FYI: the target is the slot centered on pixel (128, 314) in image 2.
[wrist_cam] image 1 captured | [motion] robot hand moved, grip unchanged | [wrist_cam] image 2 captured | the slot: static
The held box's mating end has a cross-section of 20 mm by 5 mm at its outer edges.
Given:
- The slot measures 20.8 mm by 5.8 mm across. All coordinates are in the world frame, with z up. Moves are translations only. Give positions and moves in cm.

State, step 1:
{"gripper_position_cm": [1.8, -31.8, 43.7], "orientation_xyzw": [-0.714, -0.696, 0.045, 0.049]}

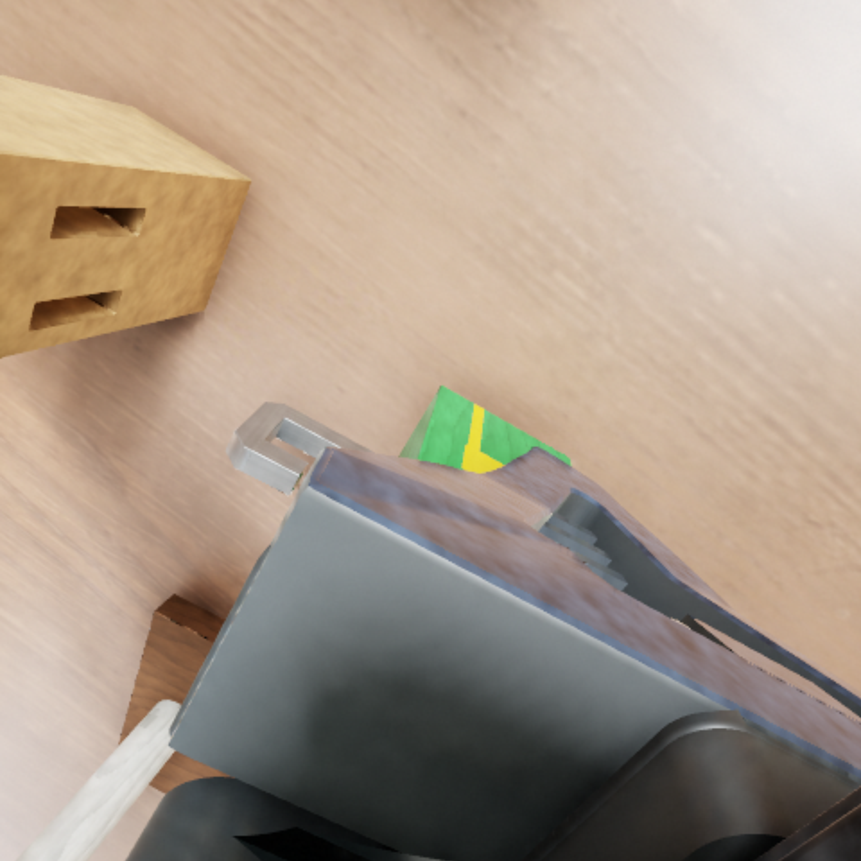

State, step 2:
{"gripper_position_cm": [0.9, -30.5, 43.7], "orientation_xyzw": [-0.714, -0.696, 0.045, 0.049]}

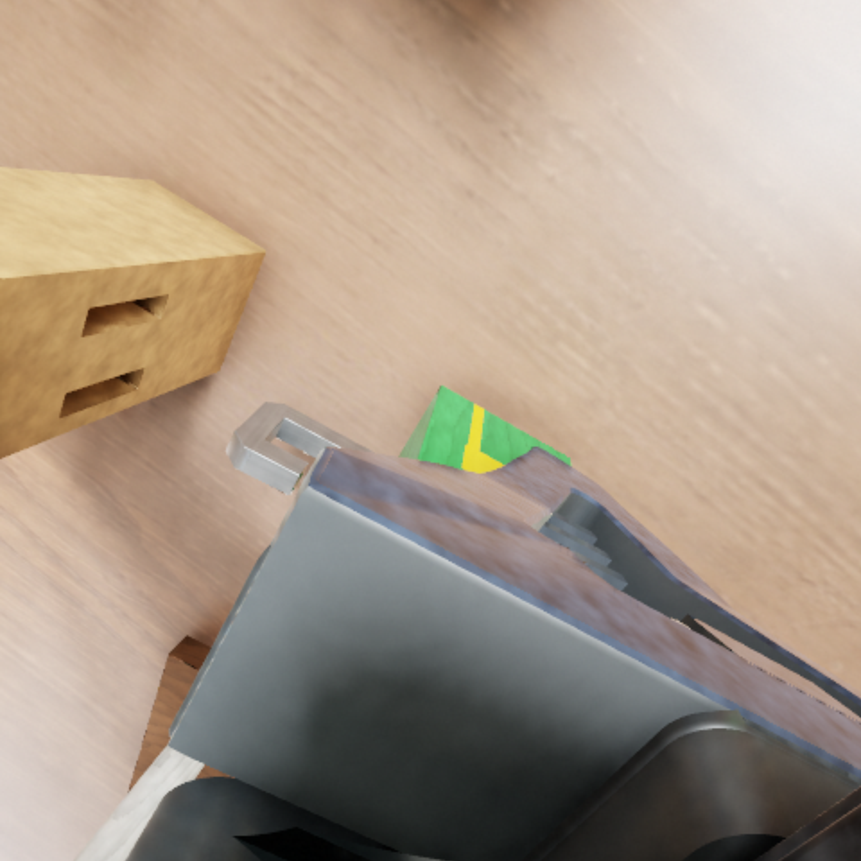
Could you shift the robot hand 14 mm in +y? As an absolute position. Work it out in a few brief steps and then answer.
Now at [0.9, -30.5, 43.7]
Move by [0.0, 1.4, 0.0]
x: 0.9 + 0.0 = 0.9
y: -30.5 + 1.4 = -29.1
z: 43.7 + 0.0 = 43.7
Answer: [0.9, -29.1, 43.7]
